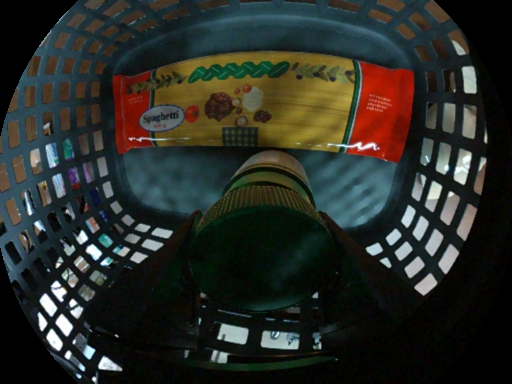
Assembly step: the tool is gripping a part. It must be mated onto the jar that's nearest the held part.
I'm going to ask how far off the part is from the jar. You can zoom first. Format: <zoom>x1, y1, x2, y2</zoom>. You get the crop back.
<zoom>130, 100, 350, 320</zoom>
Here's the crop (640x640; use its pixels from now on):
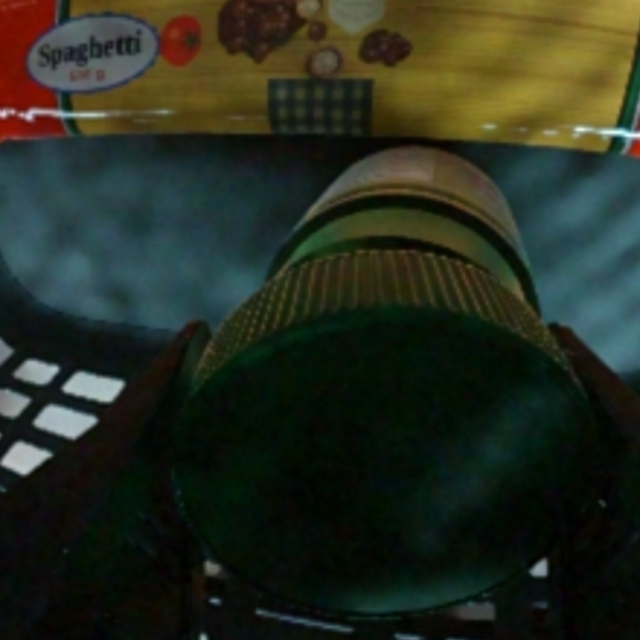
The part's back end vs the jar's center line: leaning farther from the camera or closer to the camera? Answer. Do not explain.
Closer
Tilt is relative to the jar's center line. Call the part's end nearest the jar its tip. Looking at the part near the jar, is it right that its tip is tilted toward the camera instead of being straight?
No
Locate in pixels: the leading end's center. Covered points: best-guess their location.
[381, 428]
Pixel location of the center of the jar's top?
[389, 376]
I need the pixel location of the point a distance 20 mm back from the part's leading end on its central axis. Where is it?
[387, 510]
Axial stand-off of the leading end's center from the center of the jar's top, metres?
0.0152 m
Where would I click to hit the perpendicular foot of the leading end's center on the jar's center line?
[379, 424]
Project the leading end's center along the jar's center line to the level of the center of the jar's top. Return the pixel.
[391, 380]
